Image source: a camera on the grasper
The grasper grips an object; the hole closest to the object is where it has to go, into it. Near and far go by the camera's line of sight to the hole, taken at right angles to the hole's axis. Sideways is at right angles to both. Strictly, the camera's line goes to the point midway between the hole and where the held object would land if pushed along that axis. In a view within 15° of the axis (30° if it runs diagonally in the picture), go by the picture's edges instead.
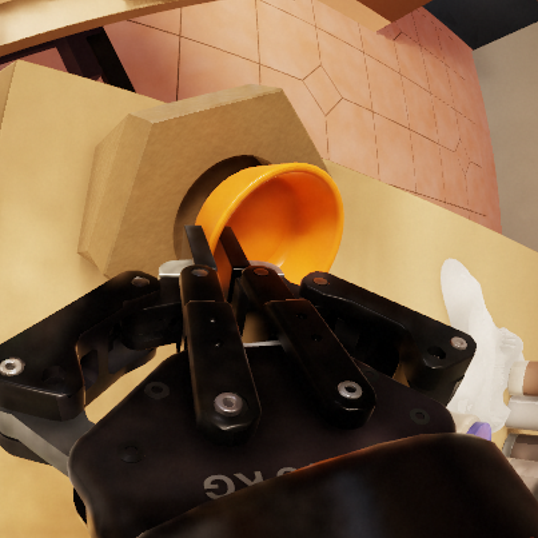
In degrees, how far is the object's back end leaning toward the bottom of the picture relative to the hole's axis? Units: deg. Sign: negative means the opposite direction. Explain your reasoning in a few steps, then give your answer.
Leading end at (246,227)
20 mm back along its center line: (272,244)
If it were straight, that would be at (272,244)
The difference has a component of 0.7 px toward the bottom of the picture
At about 2.29 px/mm, that's 0.7 / 2.29 = 0.3 mm
Its back end leans asin(0.3 / 20) = 1° that way, so its leading end points toward the top of the picture
=> 1

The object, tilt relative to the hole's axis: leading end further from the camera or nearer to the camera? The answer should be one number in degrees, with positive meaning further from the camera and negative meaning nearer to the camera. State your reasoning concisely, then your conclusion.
Leading end at (246,227)
20 mm back along its center line: (272,244)
If it were straight, that would be at (272,244)
The difference has a component of 0.3 px further from the camera
At about 1.55 px/mm, that's 0.3 / 1.55 = 0.2 mm
Its back end leans asin(0.2 / 20) = 1° that way, so its leading end points nearer to the camera
=> -1

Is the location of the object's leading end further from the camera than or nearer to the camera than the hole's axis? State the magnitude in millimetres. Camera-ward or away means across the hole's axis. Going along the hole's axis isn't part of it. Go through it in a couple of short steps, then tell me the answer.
Leading end at (246,227), hole at (236,223)
Gap along the axis ≈ 18.1 mm
Pushed straight in, it lands at (226,214)
Its miss has a component of 13.5 px nearer to the camera
Scale that way ≈ 1.48 px/mm
Offset = 13.5 / 1.48 = 9.1 mm
=> Nearer, 9.1 mm
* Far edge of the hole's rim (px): (276,249)
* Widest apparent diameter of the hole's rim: 140 px
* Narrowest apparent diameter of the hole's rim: 106 px
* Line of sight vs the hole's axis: 41°
